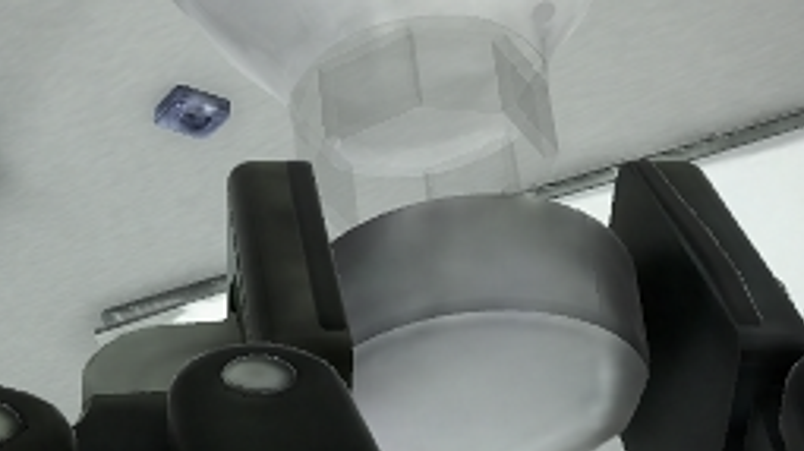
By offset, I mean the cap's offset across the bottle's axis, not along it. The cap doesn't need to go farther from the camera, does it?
Yes, it does.
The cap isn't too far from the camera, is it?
No, it isn't.
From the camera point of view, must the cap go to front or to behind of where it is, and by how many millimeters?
To behind, 5.9 mm
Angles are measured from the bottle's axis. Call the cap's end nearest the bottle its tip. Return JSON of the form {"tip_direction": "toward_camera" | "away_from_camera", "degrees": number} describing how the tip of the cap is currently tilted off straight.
{"tip_direction": "away_from_camera", "degrees": 2}
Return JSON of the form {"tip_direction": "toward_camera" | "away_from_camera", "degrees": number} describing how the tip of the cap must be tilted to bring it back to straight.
{"tip_direction": "toward_camera", "degrees": 2}
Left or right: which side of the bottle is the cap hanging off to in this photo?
right
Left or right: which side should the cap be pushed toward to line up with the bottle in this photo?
left
